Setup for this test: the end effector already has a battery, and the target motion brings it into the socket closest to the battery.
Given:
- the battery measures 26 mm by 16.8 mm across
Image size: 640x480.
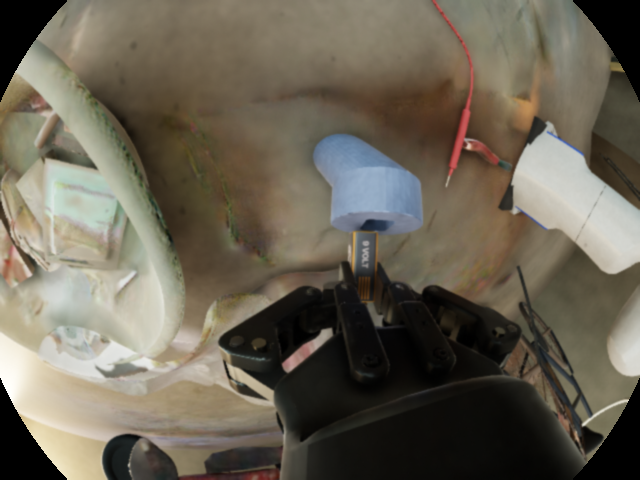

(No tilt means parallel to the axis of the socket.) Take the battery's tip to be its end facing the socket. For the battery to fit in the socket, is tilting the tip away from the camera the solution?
Yes
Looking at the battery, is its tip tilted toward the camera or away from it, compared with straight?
toward
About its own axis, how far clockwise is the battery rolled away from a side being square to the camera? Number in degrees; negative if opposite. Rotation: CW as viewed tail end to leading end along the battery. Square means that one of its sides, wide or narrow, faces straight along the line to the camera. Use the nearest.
+10
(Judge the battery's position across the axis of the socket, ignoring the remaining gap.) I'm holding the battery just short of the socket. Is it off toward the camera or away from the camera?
It's off away from the camera.
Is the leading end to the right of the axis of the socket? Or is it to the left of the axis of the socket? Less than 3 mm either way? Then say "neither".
left
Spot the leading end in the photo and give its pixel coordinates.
(362, 232)
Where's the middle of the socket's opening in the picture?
(376, 225)
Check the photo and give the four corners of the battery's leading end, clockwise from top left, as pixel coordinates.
(348, 233), (353, 230), (379, 231), (370, 234)
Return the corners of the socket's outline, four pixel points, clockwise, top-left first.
(367, 218), (397, 221), (384, 231), (359, 229)
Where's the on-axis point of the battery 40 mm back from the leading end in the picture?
(360, 291)
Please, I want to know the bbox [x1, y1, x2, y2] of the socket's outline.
[359, 218, 397, 231]
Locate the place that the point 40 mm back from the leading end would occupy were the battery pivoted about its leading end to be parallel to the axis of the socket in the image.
(360, 292)
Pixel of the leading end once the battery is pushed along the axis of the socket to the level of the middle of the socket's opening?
(362, 228)
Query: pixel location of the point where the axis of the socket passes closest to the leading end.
(376, 230)
